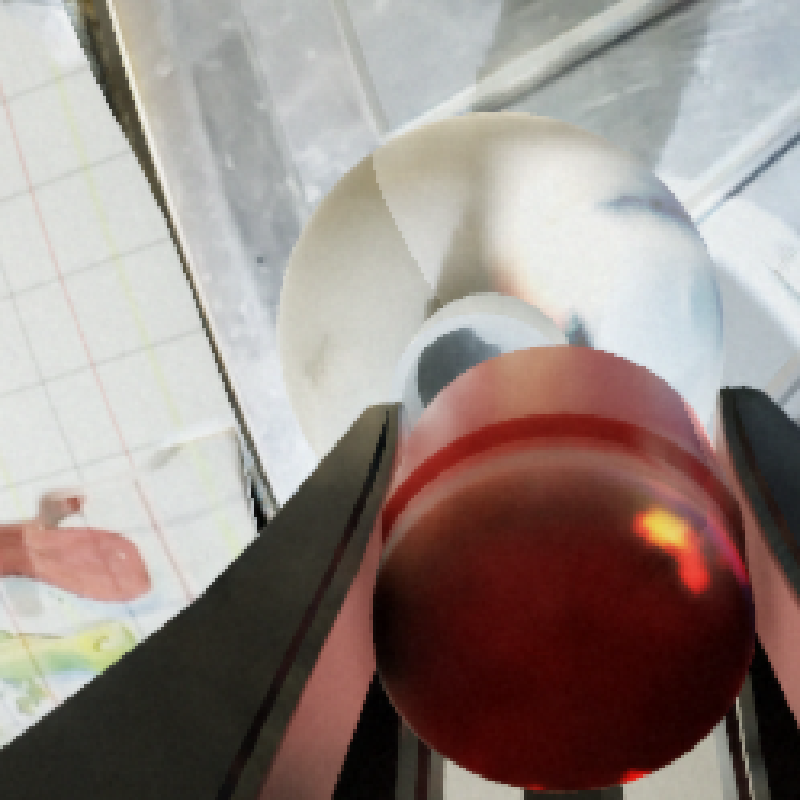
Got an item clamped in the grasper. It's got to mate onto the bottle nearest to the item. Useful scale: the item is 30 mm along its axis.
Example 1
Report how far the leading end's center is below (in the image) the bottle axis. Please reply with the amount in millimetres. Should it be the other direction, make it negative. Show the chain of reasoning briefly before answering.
Leading end at (559,491), bottle at (483,405)
Gap along the axis ≈ 34.3 mm
Pushed straight on, it lands at (559,401)
Its miss has a component of 4.1 px up in the image
Scale that way ≈ 8.11 px/mm
Offset = 4.1 / 8.11 = 0.5 mm
Final answer: -0.5
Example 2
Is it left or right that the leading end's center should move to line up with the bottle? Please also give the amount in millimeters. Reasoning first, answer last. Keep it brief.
Leading end at (559,491), bottle at (483,405)
Gap along the axis ≈ 34.3 mm
Pushed straight on, it lands at (559,401)
Its miss has a component of 76.1 px right
Scale that way ≈ 8.45 px/mm
Offset = 76.1 / 8.45 = 9.0 mm
Final answer: 9.0 mm left
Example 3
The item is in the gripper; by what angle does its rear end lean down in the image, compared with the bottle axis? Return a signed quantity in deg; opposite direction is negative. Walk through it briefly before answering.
Leading end at (559,491)
30 mm back along its center line: (565,654)
If it were straight, that would be at (561,634)
The difference has a component of 20.3 px down in the image
At about 13.6 px/mm, that's 20.3 / 13.6 = 1.5 mm
Its rear end leans asin(1.5 / 30) = 3° that way, so its leading end points up in the image
Final answer: +3
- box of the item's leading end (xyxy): [402, 340, 716, 627]
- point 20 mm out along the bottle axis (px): (470,451)
